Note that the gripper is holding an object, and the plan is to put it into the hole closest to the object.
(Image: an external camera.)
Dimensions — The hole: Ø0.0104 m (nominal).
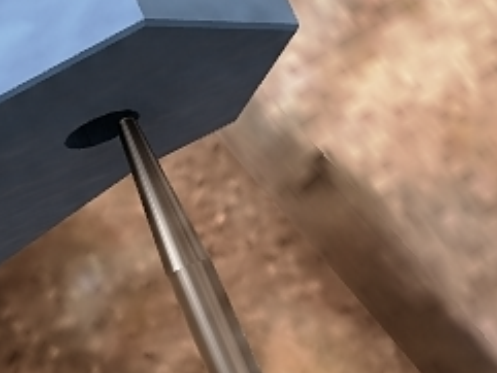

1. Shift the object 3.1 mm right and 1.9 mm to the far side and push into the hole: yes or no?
No. That move goes the wrong way. Move the object 3.1 mm left and 1.9 mm to the far side. Then slide it straight in.
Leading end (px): (124, 119)
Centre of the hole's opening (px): (102, 129)
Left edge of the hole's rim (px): (64, 146)
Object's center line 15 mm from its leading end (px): (170, 226)
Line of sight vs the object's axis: 72°
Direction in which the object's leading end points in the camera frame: [-0.38, -0.90, 0.20]
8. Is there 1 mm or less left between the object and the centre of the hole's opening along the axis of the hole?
Yes
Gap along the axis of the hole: 0.6 mm
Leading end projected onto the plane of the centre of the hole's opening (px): (122, 115)
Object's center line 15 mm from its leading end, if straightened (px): (169, 226)
